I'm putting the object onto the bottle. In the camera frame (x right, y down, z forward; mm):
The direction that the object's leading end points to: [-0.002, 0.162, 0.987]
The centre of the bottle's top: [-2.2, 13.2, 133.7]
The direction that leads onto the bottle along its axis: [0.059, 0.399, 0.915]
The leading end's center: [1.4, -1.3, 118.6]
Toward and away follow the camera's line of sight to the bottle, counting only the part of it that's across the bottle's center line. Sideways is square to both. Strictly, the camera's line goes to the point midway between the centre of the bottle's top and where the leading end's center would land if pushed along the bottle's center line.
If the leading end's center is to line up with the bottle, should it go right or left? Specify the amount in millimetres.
left, 6 mm
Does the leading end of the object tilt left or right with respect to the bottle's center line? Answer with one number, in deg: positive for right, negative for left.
-1.0
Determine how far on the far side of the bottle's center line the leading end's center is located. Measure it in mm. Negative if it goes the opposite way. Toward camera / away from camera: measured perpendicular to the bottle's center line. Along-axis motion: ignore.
6
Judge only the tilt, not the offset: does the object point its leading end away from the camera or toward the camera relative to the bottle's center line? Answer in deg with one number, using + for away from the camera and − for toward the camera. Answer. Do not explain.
14.6
